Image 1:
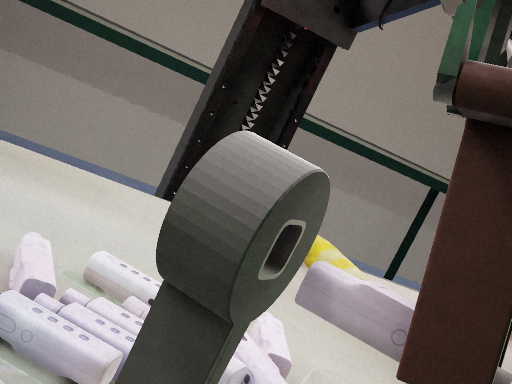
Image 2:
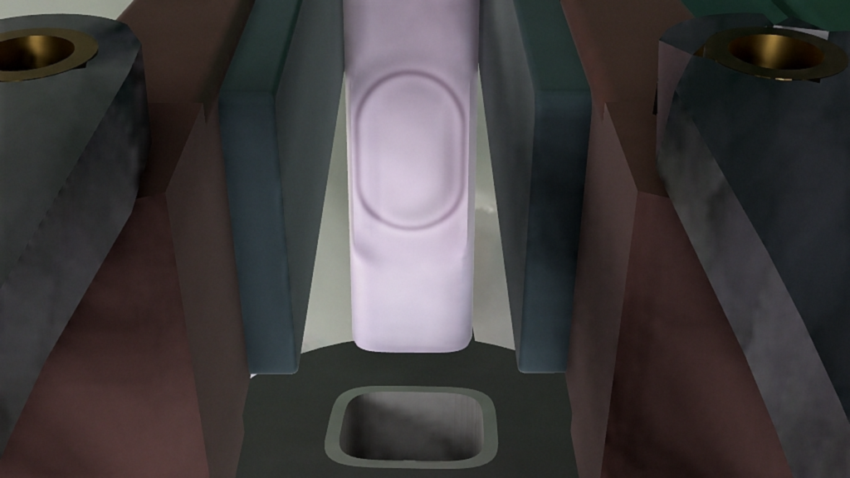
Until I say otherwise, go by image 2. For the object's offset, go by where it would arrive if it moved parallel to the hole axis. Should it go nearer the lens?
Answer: Yes
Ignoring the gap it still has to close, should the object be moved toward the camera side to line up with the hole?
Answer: Yes
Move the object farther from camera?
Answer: No
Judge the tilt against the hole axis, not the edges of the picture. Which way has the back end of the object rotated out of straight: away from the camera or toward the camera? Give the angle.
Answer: Toward the camera, 2°
